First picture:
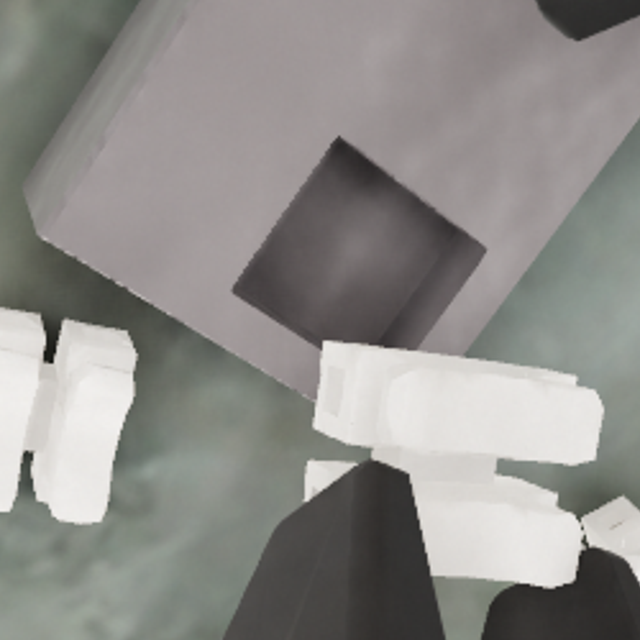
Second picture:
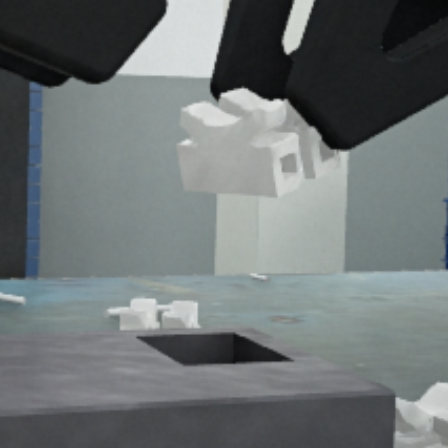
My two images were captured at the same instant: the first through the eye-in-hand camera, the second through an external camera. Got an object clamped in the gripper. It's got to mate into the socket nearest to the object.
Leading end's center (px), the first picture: (414, 453)
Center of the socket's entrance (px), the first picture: (363, 270)
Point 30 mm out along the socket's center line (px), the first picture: (481, 377)
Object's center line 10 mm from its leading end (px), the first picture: (469, 474)
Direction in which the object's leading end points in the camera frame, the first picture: [-0.41, -0.18, 0.89]
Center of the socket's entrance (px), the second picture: (211, 347)
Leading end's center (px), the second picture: (262, 179)
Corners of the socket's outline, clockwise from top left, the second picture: (133, 336), (234, 332), (295, 360), (183, 365)
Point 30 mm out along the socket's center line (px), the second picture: (216, 161)
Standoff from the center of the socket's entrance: 27.1 mm
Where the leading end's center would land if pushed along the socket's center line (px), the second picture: (256, 344)
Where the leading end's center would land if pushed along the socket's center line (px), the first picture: (322, 343)

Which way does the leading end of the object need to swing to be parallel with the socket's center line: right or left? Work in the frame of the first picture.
Right

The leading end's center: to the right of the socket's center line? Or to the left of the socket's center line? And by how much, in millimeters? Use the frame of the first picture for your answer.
Left, 4.6 mm

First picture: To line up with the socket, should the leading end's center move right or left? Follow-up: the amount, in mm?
Right, 4.6 mm

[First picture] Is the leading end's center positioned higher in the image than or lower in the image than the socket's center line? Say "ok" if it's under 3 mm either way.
Lower

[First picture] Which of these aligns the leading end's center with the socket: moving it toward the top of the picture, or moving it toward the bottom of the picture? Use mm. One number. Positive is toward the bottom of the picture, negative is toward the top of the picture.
-7.4

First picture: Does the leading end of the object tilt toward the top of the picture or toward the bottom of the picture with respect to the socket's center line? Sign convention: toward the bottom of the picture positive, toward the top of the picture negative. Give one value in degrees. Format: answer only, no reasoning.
14.7

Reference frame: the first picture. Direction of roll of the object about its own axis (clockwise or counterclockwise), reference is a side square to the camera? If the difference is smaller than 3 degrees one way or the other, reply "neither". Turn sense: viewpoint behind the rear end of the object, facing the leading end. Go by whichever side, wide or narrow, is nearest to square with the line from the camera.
Counterclockwise

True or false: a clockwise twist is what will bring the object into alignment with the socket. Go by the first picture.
True

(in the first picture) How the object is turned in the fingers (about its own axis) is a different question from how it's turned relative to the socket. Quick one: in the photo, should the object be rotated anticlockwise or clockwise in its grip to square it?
It should be rotated clockwise in its grip.

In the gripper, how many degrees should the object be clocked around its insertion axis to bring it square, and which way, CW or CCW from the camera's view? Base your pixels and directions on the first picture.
15.0° CW
